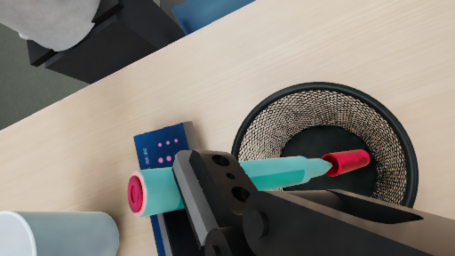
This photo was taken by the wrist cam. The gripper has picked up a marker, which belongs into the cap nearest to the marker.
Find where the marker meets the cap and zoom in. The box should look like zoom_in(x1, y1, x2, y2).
zoom_in(270, 120, 370, 220)
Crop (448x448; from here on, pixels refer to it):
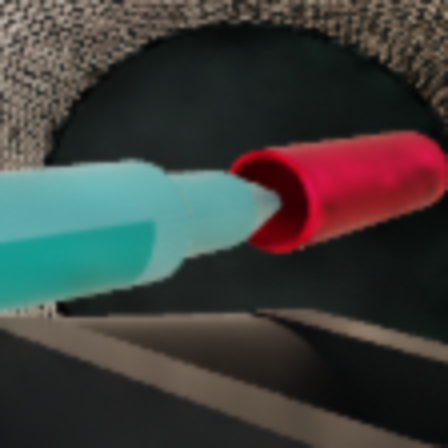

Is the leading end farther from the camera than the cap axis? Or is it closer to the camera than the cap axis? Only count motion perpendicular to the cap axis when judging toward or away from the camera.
Closer

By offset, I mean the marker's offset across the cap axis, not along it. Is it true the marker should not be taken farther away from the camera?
No

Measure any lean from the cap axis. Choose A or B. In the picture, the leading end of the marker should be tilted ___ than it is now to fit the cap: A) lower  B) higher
B

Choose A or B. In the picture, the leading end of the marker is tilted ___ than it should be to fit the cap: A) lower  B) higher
A

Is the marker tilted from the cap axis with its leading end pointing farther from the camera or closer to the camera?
Farther

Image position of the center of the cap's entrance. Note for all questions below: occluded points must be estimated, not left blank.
(267, 201)

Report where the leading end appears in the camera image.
(272, 201)

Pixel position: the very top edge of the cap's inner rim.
(254, 158)

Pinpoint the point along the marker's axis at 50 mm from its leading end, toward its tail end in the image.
(70, 231)

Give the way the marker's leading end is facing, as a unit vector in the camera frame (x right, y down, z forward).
[0.76, 0.02, 0.65]

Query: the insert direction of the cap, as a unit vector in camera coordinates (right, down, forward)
[0.82, -0.05, 0.57]

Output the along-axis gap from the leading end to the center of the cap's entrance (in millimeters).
6.0 mm

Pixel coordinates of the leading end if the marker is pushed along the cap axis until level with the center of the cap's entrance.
(294, 196)
